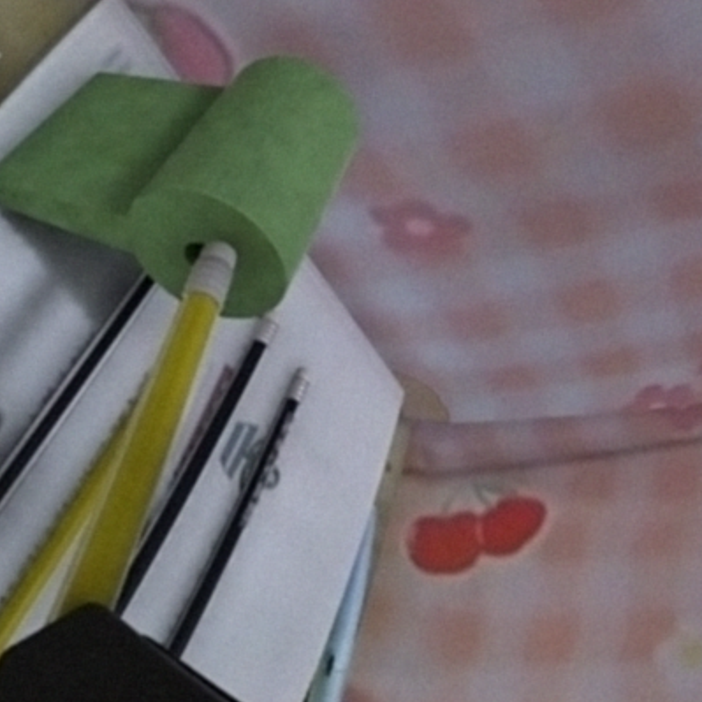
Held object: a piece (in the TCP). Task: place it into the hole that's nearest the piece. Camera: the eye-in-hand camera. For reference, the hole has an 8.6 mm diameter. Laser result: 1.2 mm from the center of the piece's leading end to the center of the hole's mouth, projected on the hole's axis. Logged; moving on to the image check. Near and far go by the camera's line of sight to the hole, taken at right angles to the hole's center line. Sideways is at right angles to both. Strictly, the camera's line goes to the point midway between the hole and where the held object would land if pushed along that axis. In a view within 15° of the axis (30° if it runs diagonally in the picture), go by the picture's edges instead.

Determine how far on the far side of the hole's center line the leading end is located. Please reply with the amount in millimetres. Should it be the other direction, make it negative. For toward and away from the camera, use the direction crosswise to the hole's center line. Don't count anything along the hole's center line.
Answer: -5.8
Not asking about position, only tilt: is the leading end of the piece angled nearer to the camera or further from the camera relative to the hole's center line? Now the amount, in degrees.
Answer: 11 degrees further
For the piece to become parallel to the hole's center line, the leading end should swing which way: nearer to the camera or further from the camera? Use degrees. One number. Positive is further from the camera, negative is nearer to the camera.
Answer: -11
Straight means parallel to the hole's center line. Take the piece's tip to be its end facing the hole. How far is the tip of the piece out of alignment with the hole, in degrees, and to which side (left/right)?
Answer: 7 degrees, left
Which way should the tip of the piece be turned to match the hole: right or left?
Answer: Right
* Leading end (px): [220, 252]
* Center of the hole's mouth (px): [203, 258]
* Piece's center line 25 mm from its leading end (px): [184, 347]
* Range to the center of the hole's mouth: 13.1 cm
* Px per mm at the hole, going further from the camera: 3.1
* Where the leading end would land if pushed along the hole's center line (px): [222, 248]
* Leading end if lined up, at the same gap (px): [200, 262]
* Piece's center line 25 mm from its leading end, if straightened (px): [158, 351]
